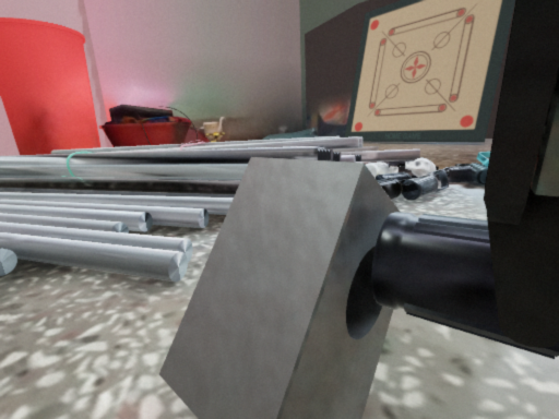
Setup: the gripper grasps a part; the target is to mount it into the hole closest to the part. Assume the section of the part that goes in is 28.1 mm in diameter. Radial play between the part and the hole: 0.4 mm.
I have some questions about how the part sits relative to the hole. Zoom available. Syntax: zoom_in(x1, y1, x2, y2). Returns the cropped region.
zoom_in(279, 80, 559, 360)
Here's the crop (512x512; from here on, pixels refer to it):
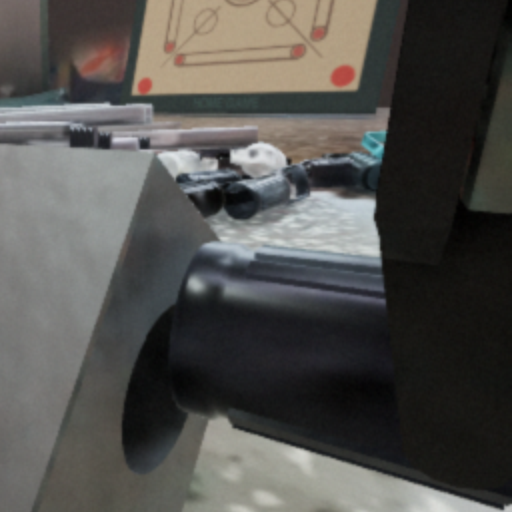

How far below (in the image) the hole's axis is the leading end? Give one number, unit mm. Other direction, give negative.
-11.3

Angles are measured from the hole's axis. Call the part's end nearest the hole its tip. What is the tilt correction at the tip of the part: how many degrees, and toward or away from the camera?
4° away from the camera

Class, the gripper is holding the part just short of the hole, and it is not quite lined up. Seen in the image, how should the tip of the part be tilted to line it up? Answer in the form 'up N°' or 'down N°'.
up 4°

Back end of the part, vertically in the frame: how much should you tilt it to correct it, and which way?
4°, down

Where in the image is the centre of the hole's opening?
(166, 387)

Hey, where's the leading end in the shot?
(199, 325)

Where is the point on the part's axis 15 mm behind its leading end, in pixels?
(305, 346)

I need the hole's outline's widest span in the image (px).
178 px

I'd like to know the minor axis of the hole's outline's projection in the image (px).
66 px

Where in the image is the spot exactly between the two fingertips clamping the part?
(452, 395)

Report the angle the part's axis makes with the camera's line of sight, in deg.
75 degrees

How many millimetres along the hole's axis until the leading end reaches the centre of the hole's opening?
3.3 mm

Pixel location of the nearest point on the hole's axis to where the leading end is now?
(185, 394)

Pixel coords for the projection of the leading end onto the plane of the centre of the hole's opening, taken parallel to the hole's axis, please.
(179, 319)

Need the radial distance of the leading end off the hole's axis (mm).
11.4 mm
